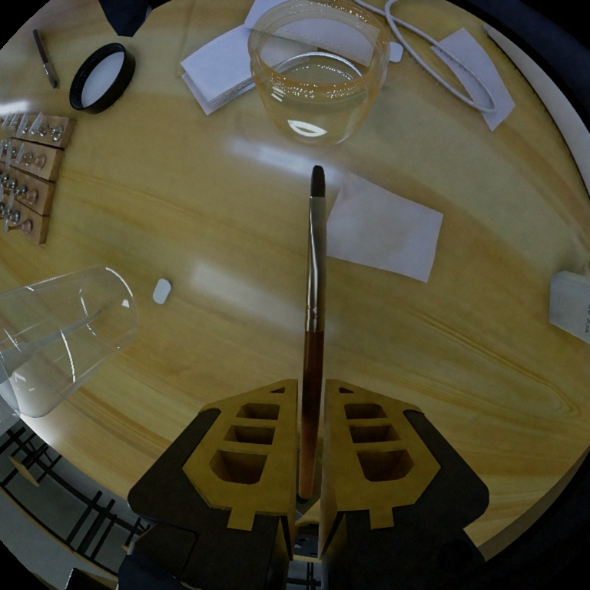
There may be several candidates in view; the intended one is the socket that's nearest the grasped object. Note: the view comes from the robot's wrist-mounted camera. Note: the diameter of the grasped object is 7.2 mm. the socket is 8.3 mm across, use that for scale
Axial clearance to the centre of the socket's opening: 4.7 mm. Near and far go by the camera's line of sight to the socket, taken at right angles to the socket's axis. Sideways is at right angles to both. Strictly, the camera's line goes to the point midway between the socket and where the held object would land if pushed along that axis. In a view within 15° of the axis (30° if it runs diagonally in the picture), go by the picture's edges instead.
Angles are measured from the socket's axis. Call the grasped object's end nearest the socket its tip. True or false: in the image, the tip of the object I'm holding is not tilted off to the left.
True
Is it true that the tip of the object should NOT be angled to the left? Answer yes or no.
no
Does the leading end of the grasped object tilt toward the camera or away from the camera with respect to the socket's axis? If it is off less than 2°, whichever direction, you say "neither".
away
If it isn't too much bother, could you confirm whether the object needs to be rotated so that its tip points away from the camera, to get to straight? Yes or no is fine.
No
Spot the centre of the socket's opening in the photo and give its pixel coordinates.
(301, 498)
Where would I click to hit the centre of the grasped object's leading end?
(305, 495)
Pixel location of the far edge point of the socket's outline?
(305, 494)
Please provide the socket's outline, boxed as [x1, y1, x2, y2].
[295, 492, 308, 504]
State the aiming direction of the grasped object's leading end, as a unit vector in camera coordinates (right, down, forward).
[0.00, 0.94, 0.35]
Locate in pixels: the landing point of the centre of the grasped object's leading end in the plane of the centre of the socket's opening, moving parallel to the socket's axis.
(301, 498)
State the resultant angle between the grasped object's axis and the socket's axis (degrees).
25°
